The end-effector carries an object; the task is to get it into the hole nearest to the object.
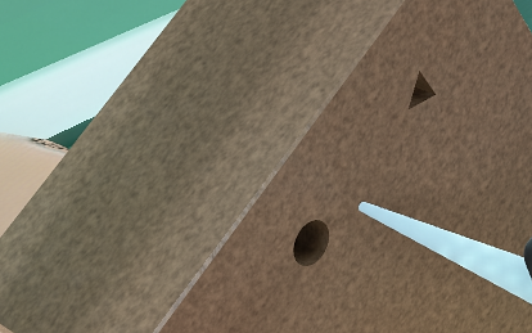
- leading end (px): (362, 206)
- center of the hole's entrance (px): (311, 243)
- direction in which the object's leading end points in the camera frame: [-0.67, -0.30, 0.68]
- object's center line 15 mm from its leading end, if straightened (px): (443, 242)
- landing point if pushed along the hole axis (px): (347, 199)
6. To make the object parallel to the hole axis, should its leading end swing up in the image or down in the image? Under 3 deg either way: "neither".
neither
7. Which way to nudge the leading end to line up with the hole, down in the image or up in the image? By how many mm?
7.4 mm down
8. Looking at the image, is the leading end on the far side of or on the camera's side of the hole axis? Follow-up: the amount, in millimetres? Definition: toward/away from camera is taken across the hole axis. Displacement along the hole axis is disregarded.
3.1 mm to the far side
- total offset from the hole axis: 8.1 mm
